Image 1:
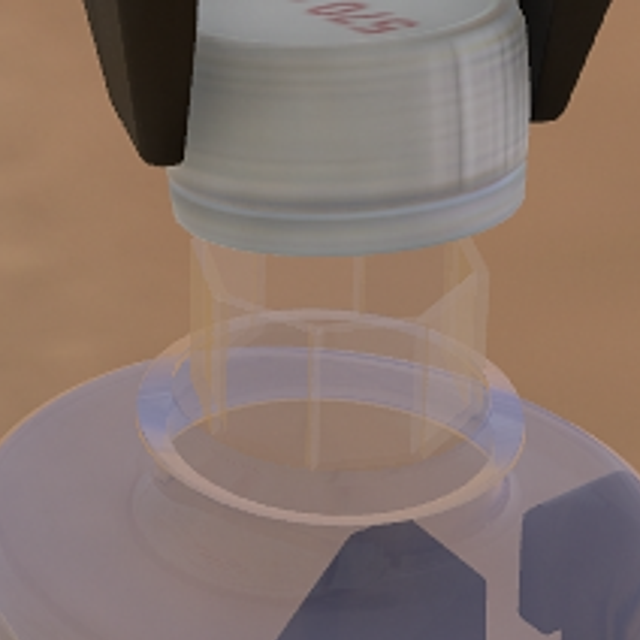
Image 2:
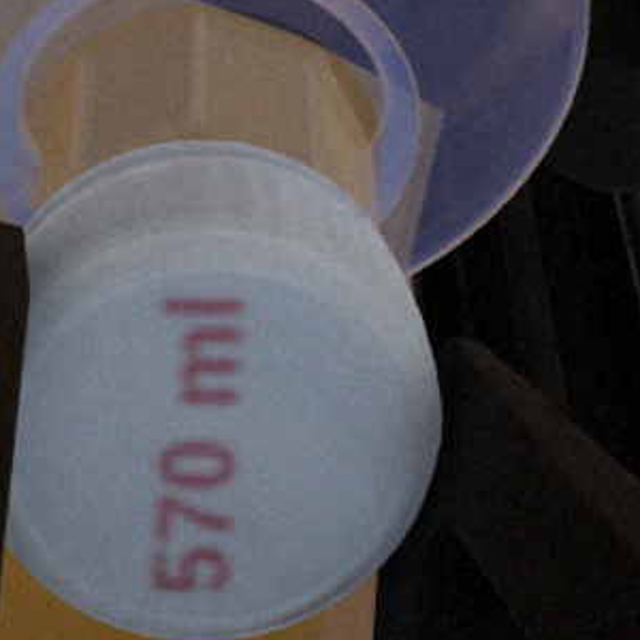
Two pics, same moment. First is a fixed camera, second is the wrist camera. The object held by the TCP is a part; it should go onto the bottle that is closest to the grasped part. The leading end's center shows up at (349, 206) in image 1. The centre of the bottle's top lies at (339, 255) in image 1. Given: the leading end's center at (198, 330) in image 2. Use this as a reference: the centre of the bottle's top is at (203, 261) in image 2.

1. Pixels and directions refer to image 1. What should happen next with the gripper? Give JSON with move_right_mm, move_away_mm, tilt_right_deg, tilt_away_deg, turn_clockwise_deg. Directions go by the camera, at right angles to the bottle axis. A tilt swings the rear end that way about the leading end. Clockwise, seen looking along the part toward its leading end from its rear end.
{"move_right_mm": -0.8, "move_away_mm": 1.6, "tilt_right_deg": 5, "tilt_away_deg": -13, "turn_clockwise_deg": 0}
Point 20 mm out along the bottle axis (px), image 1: (346, 61)
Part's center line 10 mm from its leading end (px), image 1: (343, 98)
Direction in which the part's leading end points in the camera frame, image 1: [0.04, 0.92, 0.38]
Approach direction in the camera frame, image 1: [-0.05, 0.81, 0.58]
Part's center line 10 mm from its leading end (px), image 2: (204, 391)
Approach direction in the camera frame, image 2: [-0.03, -0.56, 0.83]
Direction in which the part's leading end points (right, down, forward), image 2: [-0.08, -0.34, 0.94]
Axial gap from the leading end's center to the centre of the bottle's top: 0.62 cm
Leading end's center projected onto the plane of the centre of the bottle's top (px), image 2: (199, 278)
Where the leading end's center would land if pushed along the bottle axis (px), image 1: (347, 265)
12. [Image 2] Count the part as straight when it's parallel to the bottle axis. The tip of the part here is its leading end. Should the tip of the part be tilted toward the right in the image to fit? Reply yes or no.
yes
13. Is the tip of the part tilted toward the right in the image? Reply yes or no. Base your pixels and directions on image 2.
no
